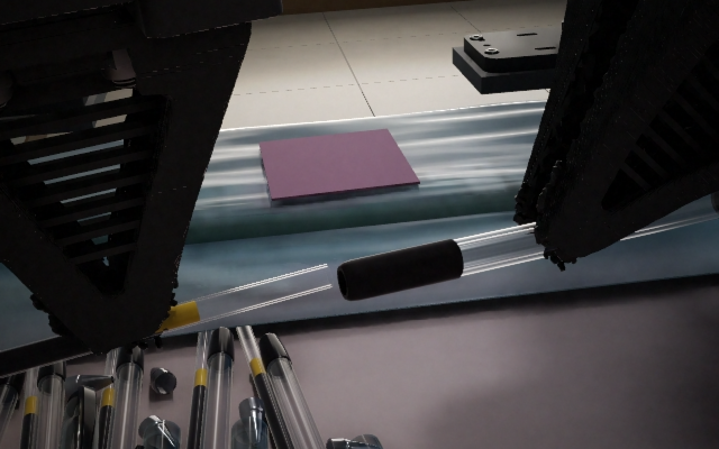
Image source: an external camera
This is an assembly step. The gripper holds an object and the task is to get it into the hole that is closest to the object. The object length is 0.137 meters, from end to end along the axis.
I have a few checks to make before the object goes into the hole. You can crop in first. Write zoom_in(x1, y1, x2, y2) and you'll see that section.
zoom_in(200, 170, 370, 340)
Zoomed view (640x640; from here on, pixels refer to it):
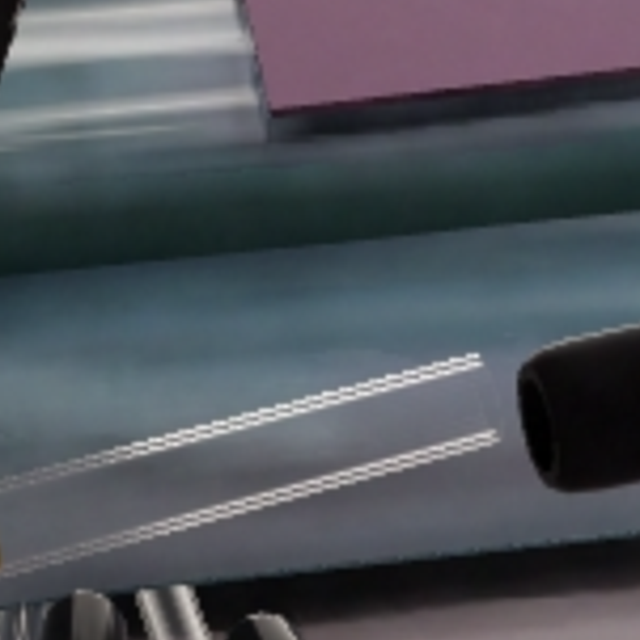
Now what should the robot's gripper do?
Shift the object 2 mm down in the image and 2 mm towards the camera. Then guide it straight in.
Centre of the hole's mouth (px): (540, 424)
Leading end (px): (487, 397)
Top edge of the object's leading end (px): (475, 353)
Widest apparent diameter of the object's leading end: 91 px
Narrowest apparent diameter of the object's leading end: 21 px
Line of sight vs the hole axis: 76°
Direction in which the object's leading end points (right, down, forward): [0.93, -0.24, 0.27]
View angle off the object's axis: 77°
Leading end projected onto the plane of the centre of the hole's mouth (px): (523, 388)
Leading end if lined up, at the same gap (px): (503, 434)
